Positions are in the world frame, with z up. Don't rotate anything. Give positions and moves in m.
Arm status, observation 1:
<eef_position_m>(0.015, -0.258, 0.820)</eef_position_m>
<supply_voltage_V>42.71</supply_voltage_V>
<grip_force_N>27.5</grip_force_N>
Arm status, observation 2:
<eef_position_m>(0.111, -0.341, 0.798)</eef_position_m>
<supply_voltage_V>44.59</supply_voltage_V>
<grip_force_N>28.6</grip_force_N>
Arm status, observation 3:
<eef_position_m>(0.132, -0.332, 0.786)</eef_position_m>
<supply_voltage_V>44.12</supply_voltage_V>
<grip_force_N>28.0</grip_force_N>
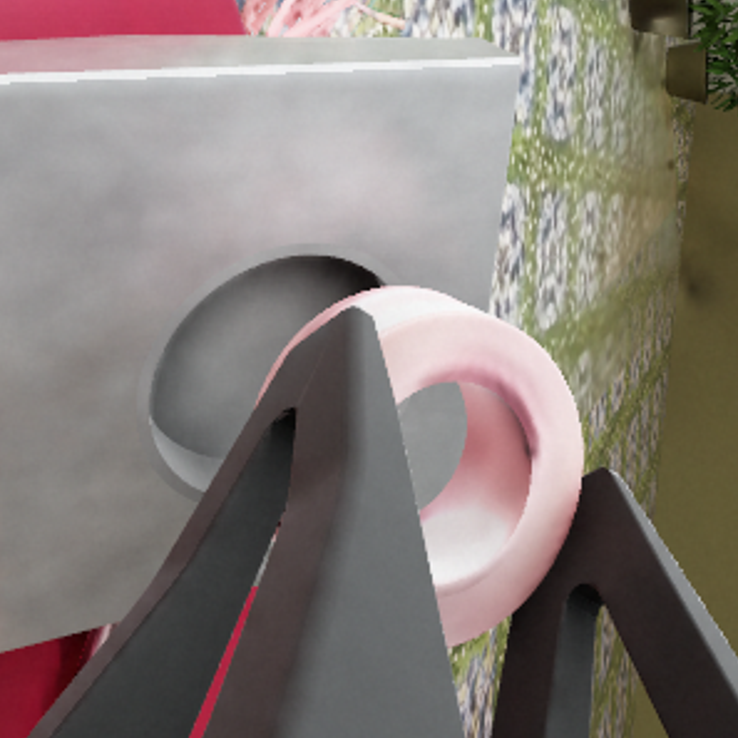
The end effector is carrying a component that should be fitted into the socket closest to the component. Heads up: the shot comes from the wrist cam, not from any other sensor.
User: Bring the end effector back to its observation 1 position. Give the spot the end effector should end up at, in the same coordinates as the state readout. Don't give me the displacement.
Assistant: (0.015, -0.258, 0.820)
